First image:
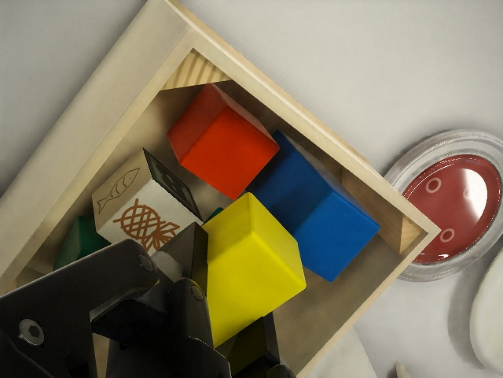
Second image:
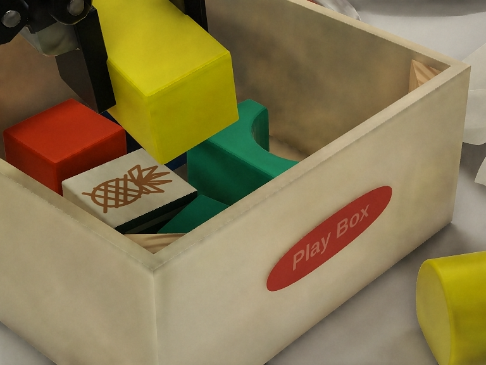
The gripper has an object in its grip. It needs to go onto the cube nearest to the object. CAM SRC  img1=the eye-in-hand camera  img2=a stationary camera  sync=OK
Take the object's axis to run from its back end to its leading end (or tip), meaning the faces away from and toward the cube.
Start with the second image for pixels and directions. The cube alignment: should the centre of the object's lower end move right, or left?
left
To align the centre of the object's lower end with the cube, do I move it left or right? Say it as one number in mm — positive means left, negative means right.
+6.9
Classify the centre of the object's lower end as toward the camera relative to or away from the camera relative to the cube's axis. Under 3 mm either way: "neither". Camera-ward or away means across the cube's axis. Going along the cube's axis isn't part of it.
away
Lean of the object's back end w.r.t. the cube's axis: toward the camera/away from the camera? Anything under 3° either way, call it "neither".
toward
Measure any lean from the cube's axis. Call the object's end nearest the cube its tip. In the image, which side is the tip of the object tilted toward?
Right
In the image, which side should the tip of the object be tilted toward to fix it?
Left
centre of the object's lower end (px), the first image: [210, 263]
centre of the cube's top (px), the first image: [151, 227]
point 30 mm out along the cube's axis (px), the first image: [165, 272]
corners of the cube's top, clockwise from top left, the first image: [93, 232], [152, 177], [206, 223], [150, 273]
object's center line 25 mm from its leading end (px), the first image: [210, 306]
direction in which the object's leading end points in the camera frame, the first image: [-0.06, -0.45, 0.89]
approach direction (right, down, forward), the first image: [-0.30, -0.46, 0.84]
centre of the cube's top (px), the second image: [128, 184]
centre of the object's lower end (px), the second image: [144, 88]
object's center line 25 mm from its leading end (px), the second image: [133, 26]
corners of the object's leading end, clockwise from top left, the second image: [53, 58], [129, 17], [241, 119], [161, 167]
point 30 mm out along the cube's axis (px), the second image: [121, 100]
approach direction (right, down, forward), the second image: [0.01, 0.81, 0.58]
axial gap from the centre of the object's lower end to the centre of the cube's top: 23.8 mm
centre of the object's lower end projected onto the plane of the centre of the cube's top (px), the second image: [148, 152]
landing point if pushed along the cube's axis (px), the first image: [196, 229]
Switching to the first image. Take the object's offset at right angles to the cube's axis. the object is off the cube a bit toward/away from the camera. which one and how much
away, 8.3 mm
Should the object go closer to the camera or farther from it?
Closer
